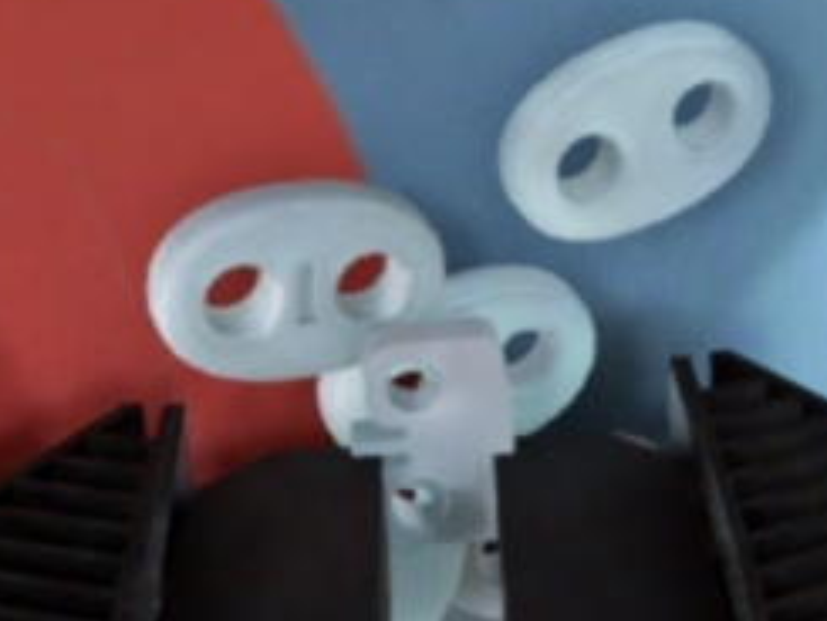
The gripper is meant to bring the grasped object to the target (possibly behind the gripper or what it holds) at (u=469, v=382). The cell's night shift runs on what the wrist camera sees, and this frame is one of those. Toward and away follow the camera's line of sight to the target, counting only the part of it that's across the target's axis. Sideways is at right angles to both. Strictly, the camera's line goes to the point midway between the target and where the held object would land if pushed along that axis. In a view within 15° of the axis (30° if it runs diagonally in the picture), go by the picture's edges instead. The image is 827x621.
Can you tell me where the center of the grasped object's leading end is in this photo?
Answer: (431, 422)
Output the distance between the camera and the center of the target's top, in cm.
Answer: 18.5 cm
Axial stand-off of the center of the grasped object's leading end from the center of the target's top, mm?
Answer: 4.5 mm
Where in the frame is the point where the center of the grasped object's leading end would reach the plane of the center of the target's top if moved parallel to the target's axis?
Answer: (411, 395)
